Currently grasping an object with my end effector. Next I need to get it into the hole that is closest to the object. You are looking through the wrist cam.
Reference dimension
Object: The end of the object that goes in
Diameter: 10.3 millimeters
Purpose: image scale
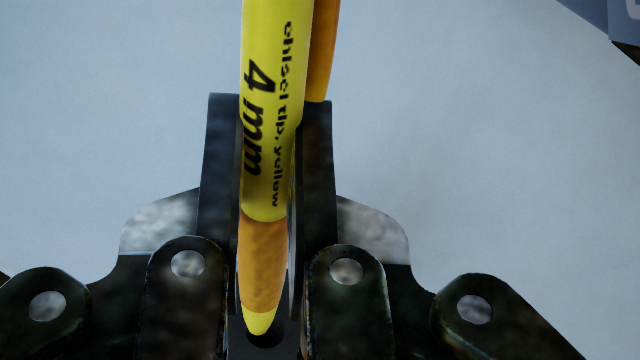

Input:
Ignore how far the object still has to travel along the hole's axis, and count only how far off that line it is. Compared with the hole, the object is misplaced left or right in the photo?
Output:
Left
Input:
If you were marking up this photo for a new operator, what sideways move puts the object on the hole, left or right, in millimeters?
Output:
Right, 2 mm
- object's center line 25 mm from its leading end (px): [261, 271]
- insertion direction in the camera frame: [-0.09, 0.66, 0.75]
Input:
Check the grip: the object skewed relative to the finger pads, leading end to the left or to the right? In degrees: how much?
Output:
0°
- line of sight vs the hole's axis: 30°
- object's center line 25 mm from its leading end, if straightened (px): [260, 272]
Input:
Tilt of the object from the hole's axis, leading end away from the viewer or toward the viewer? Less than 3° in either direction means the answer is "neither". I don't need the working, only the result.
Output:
neither
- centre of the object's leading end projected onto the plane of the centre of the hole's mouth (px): [257, 344]
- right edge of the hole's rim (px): [286, 330]
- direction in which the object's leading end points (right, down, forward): [-0.09, 0.67, 0.74]
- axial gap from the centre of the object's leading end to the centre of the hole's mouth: 0.9 cm
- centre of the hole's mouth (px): [265, 330]
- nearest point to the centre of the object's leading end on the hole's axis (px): [266, 312]
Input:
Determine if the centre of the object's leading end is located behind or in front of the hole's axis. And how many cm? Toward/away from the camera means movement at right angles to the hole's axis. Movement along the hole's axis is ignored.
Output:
0.5 cm in front
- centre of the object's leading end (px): [257, 327]
